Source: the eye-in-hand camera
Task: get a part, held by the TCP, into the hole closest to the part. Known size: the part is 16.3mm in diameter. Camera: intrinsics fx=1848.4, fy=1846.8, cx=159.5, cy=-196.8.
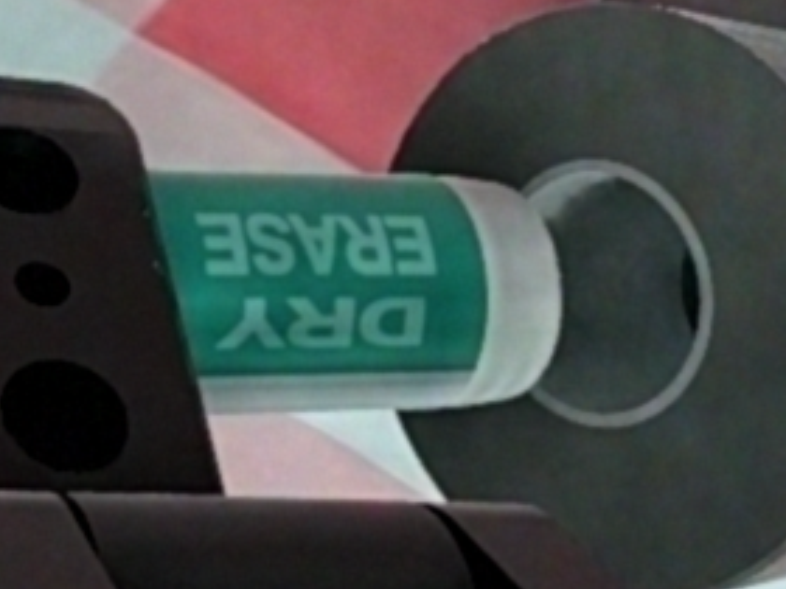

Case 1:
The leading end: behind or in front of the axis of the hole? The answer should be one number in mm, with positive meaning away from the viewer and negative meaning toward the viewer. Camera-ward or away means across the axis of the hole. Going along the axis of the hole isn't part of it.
4.6
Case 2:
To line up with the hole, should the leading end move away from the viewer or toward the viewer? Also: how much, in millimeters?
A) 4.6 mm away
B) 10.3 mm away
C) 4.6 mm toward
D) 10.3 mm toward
C
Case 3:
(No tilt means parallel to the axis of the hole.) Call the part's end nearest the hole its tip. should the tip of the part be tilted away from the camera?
yes
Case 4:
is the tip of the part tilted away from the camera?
no
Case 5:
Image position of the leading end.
(507, 289)
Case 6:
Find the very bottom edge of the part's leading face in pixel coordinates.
(513, 398)
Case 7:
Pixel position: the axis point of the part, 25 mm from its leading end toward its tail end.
(199, 290)
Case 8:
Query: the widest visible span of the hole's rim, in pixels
243 px
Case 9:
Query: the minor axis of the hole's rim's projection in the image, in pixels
202 px
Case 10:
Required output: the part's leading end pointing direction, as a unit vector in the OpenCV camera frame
[0.92, 0.10, 0.39]
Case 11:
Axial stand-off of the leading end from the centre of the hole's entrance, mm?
4.4 mm
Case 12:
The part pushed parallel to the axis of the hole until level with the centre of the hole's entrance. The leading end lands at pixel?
(541, 289)
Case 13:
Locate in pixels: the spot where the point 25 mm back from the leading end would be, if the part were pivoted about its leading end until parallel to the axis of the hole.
(284, 291)
